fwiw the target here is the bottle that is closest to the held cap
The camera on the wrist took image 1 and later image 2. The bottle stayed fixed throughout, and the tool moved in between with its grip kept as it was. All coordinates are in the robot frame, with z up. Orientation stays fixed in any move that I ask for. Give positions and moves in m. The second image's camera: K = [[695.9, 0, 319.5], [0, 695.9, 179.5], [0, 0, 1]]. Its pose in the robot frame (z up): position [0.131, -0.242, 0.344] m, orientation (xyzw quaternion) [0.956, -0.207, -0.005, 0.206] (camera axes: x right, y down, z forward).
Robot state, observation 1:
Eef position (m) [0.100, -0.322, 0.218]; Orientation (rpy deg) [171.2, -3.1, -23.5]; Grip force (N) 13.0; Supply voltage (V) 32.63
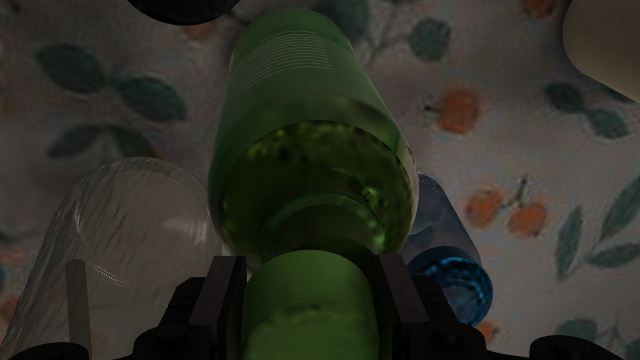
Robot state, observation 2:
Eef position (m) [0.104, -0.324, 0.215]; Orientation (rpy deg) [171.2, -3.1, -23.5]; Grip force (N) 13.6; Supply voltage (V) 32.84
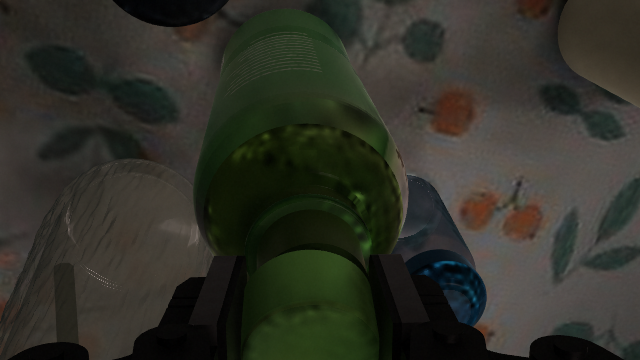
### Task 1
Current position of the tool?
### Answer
[0.104, -0.324, 0.215]

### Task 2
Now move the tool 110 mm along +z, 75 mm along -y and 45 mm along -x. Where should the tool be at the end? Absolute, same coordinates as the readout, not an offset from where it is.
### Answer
[0.059, -0.399, 0.325]

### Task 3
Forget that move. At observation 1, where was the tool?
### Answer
[0.100, -0.322, 0.218]

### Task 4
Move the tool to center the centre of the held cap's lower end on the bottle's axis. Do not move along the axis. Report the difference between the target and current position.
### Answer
[0.002, 0.000, 0.000]
